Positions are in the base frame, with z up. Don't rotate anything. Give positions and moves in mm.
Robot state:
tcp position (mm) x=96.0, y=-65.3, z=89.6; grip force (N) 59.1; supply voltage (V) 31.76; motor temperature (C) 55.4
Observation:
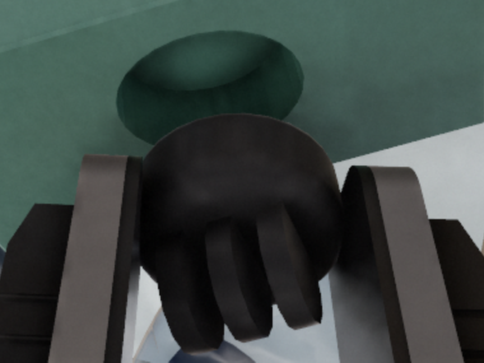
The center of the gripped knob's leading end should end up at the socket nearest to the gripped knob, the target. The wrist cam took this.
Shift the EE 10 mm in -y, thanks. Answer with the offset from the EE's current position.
x=0.0, y=-10.0, z=0.0
